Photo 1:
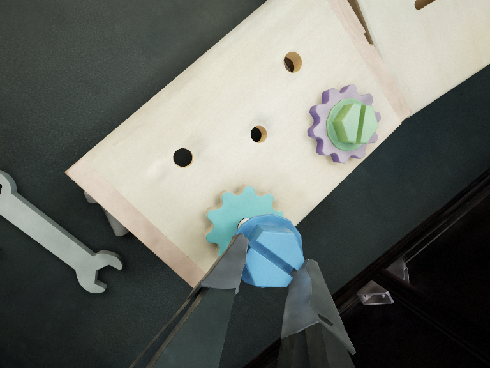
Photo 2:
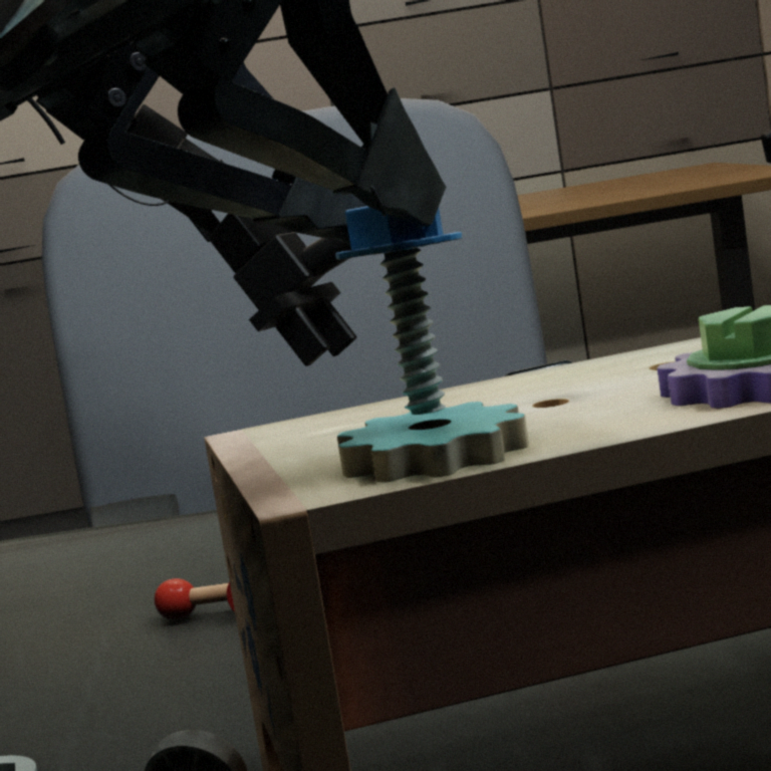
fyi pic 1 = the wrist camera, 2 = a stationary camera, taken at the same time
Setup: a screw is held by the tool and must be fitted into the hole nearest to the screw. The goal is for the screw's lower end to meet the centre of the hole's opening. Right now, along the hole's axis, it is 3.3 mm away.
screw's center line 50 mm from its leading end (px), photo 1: (269, 251)

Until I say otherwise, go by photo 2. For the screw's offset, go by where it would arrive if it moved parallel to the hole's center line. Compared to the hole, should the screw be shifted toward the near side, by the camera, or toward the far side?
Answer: Toward the near side, 2 mm.

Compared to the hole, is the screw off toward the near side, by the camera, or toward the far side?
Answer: Toward the far side, 2 mm.
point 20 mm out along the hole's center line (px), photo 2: (418, 354)
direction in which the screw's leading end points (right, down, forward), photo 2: [0.17, 0.98, 0.09]
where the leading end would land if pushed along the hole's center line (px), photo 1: (245, 224)
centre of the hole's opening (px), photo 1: (246, 226)

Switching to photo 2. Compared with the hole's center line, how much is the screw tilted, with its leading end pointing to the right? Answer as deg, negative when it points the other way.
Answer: 1
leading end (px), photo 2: (427, 411)

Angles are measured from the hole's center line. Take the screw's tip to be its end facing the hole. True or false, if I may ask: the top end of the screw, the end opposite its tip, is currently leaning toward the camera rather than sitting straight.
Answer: False
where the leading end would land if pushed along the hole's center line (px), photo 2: (429, 423)
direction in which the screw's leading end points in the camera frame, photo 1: [-0.20, -0.07, 0.98]
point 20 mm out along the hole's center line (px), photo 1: (255, 237)
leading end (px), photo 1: (246, 226)
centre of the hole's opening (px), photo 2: (429, 424)

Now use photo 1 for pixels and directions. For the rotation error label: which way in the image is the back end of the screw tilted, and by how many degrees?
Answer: Left, 3°

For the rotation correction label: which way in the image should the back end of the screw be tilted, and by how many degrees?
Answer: Right, 3°

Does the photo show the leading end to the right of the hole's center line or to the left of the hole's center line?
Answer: left
